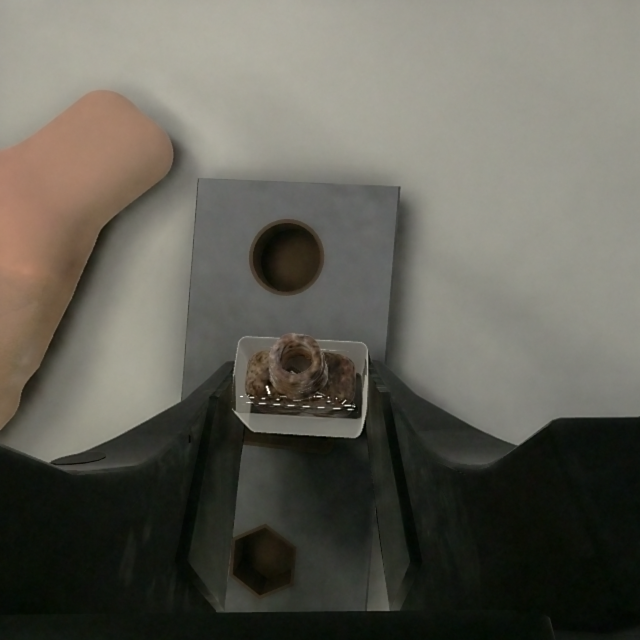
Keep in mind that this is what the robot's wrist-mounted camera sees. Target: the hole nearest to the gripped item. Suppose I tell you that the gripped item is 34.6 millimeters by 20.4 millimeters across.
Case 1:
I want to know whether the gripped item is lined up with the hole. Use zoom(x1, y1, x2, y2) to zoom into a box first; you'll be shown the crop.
zoom(140, 300, 450, 610)
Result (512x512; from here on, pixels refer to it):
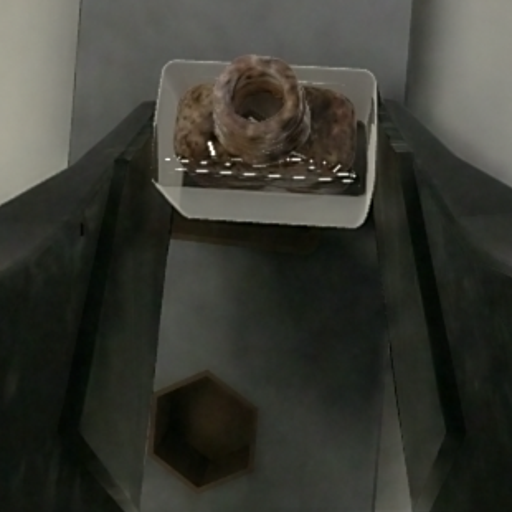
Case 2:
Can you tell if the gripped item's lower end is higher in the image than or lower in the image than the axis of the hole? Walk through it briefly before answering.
Leading end at (275, 170), hole at (221, 181)
Gap along the axis ≈ 8.3 mm
Pushed straight in, it lands at (282, 163)
Its miss has a component of 19.7 px toward the top of the picture
Scale that way ≈ 5.02 px/mm
Offset = 19.7 / 5.02 = 3.9 mm
So: higher
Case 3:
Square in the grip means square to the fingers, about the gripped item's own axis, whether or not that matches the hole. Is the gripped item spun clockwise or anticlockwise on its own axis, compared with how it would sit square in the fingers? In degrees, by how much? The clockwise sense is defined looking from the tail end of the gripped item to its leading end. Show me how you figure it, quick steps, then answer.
Across its leading end, its midline runs from (185, 165) to (366, 175)
Square in the fingers, that would run from (184, 172) to (366, 167)
So it's rolled about 5° clockwise
So: clockwise, 5 deg
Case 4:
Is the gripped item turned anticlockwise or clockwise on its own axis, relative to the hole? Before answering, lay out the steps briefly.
Across its leading end, its midline runs from (185, 165) to (366, 175)
Matched to the hole, that would run from (186, 160) to (366, 179)
So it's rolled about 3° anticlockwise
So: anticlockwise
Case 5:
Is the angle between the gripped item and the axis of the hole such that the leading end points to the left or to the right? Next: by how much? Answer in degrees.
left, 6 deg
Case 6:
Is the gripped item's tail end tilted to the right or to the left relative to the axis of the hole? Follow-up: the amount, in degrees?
right, 6 deg
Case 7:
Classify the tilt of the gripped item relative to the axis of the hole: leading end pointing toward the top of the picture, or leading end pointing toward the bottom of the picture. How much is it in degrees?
down, 23 deg
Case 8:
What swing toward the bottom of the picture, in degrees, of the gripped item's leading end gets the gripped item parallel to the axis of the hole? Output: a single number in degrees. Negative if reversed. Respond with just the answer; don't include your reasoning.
-23
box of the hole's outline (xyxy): [128, 116, 317, 248]
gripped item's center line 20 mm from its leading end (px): (268, 142)
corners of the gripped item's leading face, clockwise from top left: (191, 114), (368, 123), (365, 229), (179, 218)
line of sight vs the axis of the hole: 17 deg
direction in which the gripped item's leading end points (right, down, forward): [0.03, 0.38, 0.92]
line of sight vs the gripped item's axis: 13 deg
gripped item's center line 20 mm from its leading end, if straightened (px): (255, 190)
